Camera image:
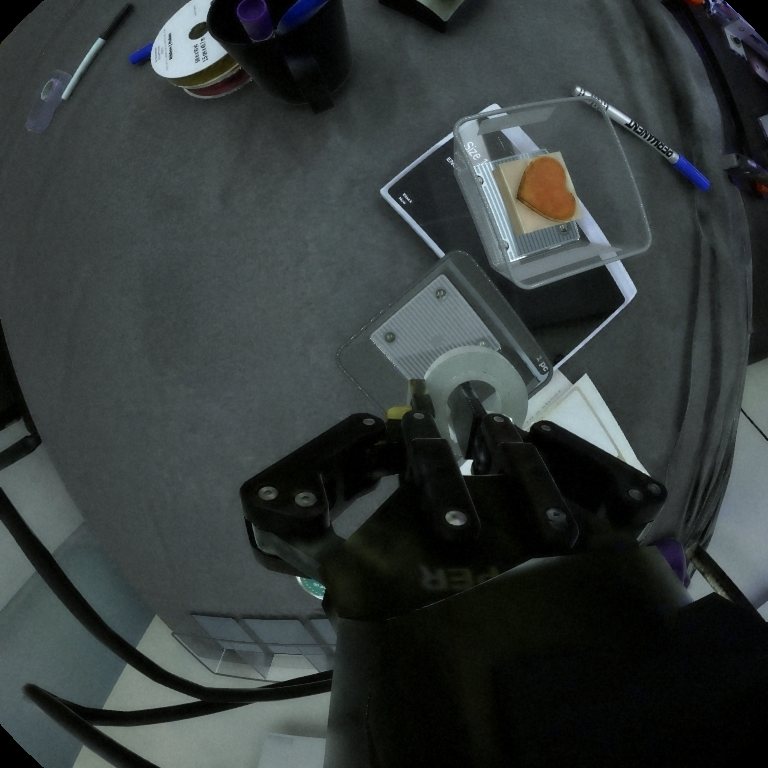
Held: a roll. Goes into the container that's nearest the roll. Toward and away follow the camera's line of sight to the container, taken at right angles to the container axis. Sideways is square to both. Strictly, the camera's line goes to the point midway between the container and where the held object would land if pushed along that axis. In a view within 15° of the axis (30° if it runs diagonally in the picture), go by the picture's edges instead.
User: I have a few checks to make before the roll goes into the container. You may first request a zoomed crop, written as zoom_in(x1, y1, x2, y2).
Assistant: zoom_in(230, 110, 700, 580)
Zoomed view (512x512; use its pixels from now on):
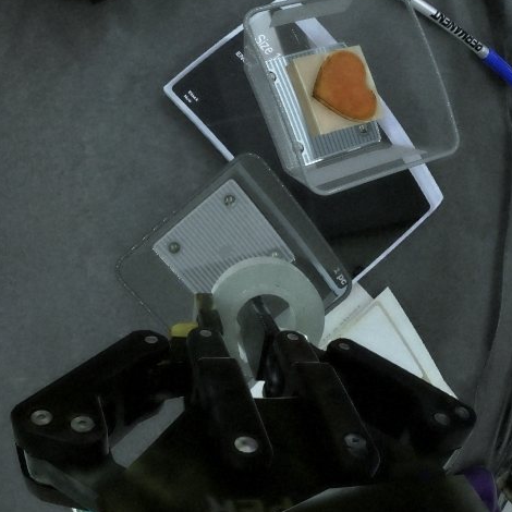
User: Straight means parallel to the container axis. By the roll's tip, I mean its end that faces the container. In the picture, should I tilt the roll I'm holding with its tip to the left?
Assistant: Yes
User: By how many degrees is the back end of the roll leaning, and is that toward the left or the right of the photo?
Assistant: 4°, toward the left.
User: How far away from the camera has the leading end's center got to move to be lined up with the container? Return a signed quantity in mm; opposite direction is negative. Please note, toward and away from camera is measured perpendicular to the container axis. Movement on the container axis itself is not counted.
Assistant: -13.6
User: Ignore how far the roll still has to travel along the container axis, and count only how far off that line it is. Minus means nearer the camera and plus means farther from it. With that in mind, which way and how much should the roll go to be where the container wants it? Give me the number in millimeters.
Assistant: -13.6 mm
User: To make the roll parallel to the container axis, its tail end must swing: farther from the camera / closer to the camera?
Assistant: Farther
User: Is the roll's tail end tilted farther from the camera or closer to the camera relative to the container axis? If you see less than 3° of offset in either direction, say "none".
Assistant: Closer
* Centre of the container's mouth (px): (239, 278)
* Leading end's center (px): (262, 311)
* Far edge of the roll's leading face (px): (284, 356)
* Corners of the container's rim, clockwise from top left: (112, 270), (250, 149), (354, 288), (224, 388)
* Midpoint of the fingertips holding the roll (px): (226, 314)
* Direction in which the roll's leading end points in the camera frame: [0.15, -0.27, 0.95]
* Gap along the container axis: 21.3 mm
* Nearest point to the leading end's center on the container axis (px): (245, 290)
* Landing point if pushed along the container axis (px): (255, 297)
